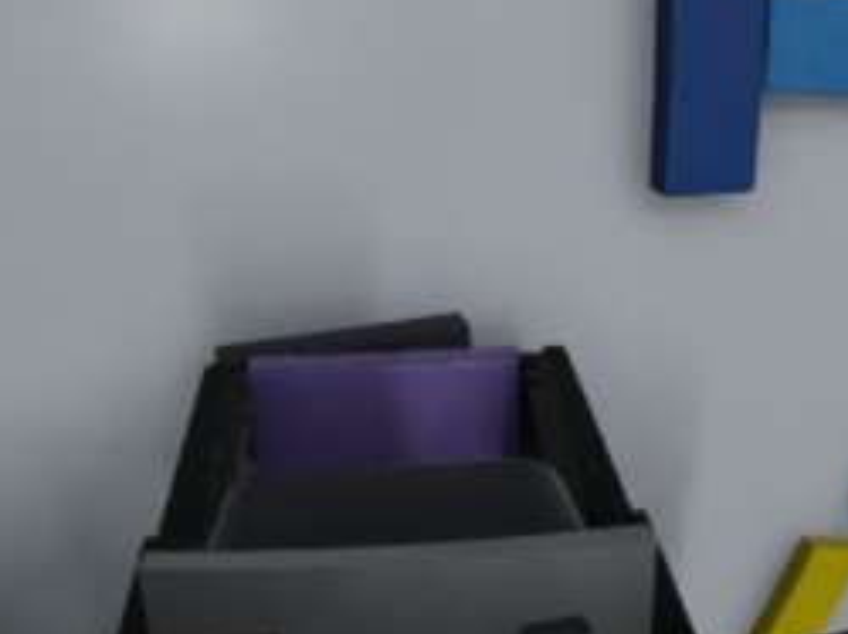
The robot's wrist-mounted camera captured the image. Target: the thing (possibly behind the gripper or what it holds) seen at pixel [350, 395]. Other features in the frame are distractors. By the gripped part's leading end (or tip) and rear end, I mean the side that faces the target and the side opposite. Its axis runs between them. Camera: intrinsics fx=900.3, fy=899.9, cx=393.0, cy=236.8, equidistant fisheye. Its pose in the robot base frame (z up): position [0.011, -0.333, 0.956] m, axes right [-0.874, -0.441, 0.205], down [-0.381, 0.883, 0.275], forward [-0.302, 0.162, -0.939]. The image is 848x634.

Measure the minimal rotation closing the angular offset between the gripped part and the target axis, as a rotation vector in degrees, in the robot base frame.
[0, -11, 0]

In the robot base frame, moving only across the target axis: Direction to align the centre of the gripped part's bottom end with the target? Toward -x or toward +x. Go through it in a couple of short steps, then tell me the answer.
Move to the right ≈ -4.9 mm, along [-0.70, -0.72, 0.00]
Move away from the viewer ≈ -1.0 mm, along [-0.72, 0.70, 0.00]
x: -4.9 × -0.7 + -1.0 × -0.72 = 4.2 mm
Answer: +x

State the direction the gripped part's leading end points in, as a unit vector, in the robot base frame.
[-0.20, 0.01, -0.98]

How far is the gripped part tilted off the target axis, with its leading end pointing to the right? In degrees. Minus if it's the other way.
8

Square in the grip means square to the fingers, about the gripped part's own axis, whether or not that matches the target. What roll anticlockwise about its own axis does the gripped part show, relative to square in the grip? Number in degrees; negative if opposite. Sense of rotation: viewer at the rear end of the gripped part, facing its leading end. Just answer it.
-1

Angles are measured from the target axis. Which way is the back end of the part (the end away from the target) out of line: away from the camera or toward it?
Toward it

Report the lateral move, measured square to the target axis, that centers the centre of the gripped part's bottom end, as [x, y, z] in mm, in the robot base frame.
[4.1, 2.9, 0.0]

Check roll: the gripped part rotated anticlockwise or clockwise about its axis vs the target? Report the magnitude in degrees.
3 degrees clockwise

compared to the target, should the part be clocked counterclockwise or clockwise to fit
counterclockwise
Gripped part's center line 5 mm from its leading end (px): (388, 419)
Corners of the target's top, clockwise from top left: (213, 360), (472, 322), (476, 426), (231, 465)
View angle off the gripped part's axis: 22 degrees
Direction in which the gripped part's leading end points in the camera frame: [-0.03, -0.19, 0.98]
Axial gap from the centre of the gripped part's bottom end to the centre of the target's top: 7.0 mm
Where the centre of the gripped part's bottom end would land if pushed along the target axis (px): (379, 389)
